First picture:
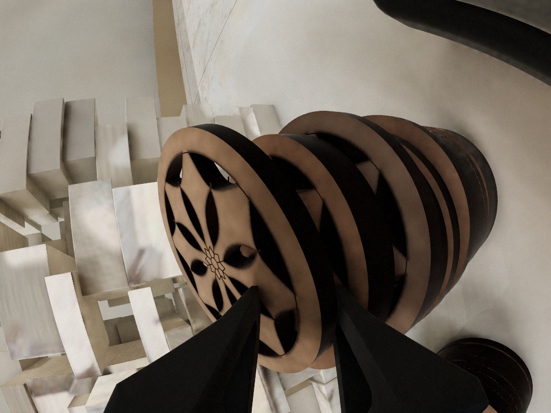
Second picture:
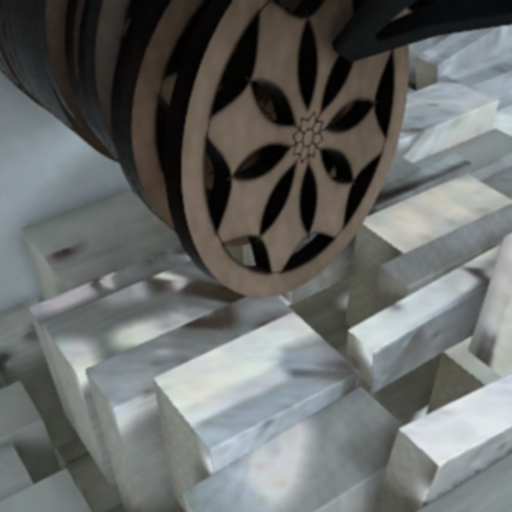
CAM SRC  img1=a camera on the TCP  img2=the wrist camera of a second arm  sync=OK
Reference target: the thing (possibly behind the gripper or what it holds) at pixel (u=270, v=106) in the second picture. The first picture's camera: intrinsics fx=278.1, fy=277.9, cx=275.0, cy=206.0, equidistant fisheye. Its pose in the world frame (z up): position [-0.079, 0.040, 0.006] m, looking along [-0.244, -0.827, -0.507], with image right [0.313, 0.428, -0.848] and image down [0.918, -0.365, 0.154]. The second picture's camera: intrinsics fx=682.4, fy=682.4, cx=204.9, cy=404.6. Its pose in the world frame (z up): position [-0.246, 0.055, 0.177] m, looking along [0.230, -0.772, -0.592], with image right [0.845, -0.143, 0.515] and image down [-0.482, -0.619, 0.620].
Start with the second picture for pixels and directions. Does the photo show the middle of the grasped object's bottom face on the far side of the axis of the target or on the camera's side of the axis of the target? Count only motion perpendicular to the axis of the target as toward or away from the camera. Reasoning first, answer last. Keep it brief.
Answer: The second picture: leading end at [290, 132], target at [270, 106]
The first picture: leading end at [229, 255], target at [274, 258]
Let g be the gap along the axis, d the offset away from the second picture's camera, and s the offset downward in the second picture
s ≈ 4.8 mm
In the second picture it looks 12.2 mm out along the axis: 0.67 g + 0.74 d - 0.01 s = 12.2
In the first picture it looks -7.6 mm across the axis (down is positive): 0.76 d - 0.65 s = -7.6
Solving: g = 24.8 mm, d = -5.9 mm
So: camera's side

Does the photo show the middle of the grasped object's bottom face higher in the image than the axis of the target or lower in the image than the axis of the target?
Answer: lower

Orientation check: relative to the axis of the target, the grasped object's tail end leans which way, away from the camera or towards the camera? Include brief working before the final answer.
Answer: Leading end at [290, 132]
10 mm back along its center line: [308, 138]
If it were straight, that would be at [304, 142]
The difference has a component of 1.7 px away from the camera
At about 1.73 px/mm, that's 1.7 / 1.73 = 1.0 mm
Its tail end leans asin(1.0 / 10) = 6° that way, so its leading end points towards the camera
So: away

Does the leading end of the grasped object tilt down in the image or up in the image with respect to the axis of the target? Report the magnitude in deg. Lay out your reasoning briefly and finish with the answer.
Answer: Leading end at [290, 132]
10 mm back along its center line: [308, 138]
If it were straight, that would be at [304, 142]
The difference has a component of 5.8 px up in the image
At about 2.67 px/mm, that's 5.8 / 2.67 = 2.2 mm
Its tail end leans asin(2.2 / 10) = 13° that way, so its leading end points down in the image
So: down, 13°
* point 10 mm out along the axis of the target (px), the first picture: [258, 262]
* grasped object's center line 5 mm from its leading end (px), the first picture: [222, 259]
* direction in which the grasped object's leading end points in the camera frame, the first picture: [0.72, -0.32, 0.62]
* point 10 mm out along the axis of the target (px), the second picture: [284, 114]
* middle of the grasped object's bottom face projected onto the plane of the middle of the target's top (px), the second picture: [256, 110]
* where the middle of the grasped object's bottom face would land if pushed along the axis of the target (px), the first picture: [270, 245]

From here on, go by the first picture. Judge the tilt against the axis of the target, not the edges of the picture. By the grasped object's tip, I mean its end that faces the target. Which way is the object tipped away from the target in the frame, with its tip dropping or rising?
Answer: rising

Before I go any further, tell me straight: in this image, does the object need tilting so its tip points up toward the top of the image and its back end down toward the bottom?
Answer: No

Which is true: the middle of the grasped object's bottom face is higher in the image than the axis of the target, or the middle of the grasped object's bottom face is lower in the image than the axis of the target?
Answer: higher

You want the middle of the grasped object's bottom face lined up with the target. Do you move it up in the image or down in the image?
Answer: down
